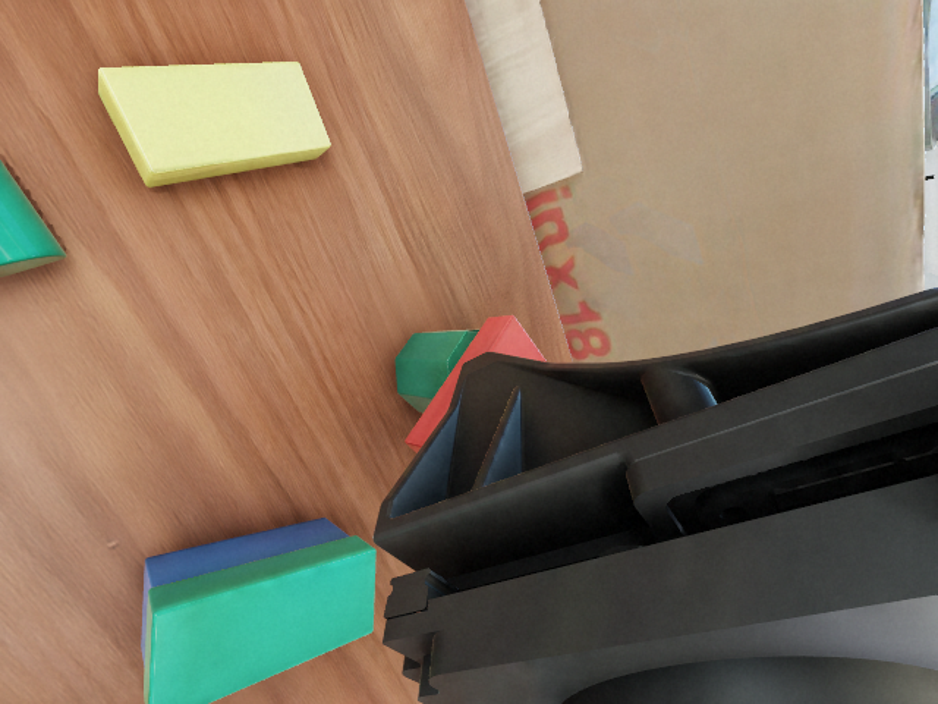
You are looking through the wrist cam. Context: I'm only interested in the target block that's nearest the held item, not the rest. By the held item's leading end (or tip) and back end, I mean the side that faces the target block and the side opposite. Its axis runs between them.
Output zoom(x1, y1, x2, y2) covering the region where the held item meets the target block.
zoom(360, 280, 590, 510)
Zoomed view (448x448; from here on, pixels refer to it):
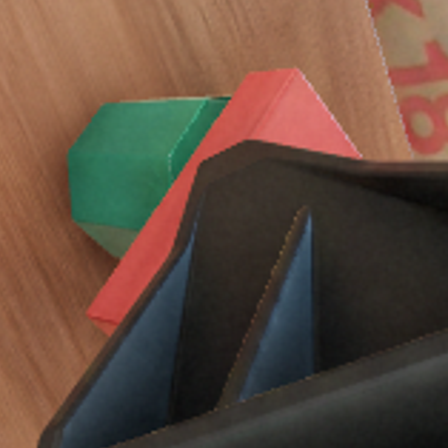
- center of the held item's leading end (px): (213, 228)
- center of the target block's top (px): (240, 184)
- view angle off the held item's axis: 42 degrees

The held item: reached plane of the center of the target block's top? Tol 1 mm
no
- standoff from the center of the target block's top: 4.5 mm
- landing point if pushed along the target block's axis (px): (198, 226)

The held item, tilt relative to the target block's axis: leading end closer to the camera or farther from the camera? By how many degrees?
0 degrees

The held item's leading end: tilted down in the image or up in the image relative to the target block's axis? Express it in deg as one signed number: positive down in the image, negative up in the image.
1

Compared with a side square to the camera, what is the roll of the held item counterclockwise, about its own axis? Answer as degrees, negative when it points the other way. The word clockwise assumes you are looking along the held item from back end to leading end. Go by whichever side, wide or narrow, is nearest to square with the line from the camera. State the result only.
-33

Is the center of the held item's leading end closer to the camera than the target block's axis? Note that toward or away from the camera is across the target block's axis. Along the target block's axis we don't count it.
yes

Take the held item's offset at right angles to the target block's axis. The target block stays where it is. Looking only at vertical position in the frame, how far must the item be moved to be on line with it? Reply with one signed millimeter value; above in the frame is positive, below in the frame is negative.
+9.6 mm

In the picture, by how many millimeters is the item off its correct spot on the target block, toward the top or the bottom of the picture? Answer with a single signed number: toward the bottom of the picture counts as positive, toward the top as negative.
+9.6 mm
